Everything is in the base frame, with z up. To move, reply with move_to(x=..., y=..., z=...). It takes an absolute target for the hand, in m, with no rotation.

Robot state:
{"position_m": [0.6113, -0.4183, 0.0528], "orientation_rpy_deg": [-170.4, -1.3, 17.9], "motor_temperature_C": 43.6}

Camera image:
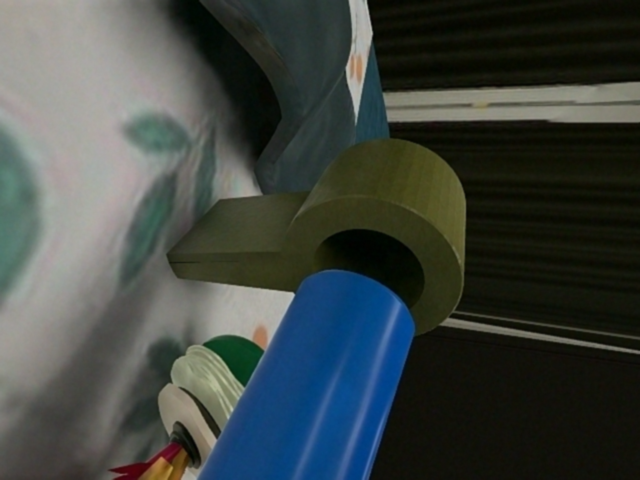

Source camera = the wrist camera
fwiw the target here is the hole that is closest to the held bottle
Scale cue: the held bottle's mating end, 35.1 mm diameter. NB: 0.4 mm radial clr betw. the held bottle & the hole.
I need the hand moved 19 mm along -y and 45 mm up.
move_to(x=0.6113, y=-0.4373, z=0.0978)
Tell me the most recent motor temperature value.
43.6 C
